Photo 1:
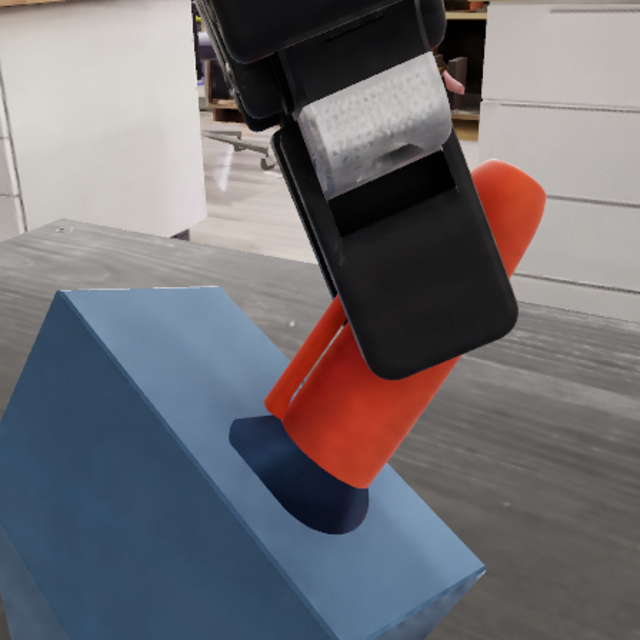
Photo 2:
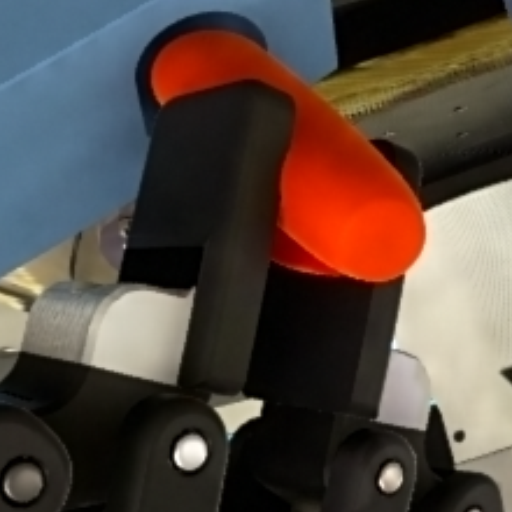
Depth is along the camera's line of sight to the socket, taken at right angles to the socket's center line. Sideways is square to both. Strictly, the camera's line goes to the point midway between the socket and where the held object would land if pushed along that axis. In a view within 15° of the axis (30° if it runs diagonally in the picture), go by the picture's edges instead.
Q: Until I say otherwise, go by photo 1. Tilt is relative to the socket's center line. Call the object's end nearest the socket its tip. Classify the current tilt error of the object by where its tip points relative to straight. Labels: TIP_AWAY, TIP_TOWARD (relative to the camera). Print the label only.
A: TIP_TOWARD
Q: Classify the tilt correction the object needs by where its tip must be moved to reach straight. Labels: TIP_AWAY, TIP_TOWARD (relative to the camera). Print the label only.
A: TIP_AWAY
